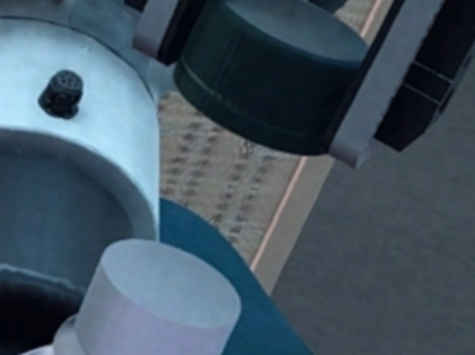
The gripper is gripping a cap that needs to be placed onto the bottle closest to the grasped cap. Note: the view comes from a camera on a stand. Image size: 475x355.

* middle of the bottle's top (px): (172, 281)
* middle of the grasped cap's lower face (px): (254, 108)
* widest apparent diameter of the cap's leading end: 182 px
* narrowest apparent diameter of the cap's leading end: 63 px
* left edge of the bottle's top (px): (104, 250)
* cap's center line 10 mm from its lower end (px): (277, 59)
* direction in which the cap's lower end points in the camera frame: [-0.34, 0.84, 0.42]
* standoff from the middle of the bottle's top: 34.4 mm
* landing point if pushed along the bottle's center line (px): (183, 268)
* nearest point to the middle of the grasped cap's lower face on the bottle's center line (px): (244, 119)
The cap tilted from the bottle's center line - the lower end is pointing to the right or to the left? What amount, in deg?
0.8 degrees left
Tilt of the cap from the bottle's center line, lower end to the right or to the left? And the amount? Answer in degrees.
0.8 degrees left
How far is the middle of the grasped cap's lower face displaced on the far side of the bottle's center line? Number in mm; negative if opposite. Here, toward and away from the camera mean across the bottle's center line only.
6.7
